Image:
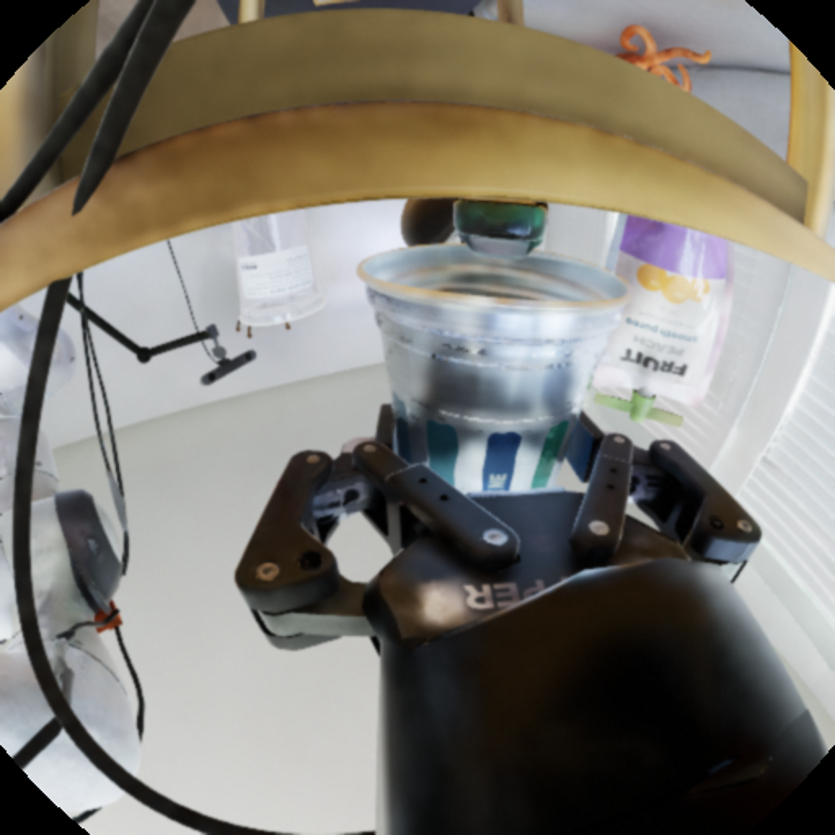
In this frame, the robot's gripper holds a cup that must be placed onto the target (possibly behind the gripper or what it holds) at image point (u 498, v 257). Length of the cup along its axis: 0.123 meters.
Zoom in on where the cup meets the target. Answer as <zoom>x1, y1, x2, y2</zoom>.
<zoom>290, 110, 730, 550</zoom>
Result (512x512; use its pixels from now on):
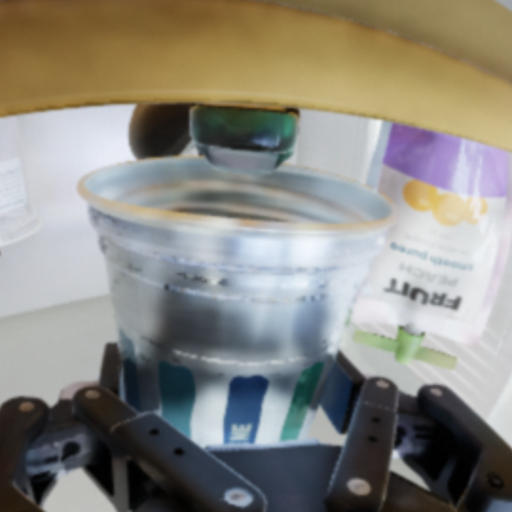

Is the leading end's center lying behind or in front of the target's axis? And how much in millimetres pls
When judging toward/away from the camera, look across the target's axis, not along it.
Can't tell exactly from this view: somewhere between 1.0 mm in front and 12.0 mm behind. I'd look again from closer, or from another side.
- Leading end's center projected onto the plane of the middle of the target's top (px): (240, 170)

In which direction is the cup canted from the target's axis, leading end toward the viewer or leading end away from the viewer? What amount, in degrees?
Away, 1°
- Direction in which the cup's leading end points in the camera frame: [-0.01, -0.82, -0.58]

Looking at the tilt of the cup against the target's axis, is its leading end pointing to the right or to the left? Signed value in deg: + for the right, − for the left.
1
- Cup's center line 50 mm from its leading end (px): (228, 320)

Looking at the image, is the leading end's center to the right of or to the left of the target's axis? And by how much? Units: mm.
Left, 0.7 mm
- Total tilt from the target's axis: 2°
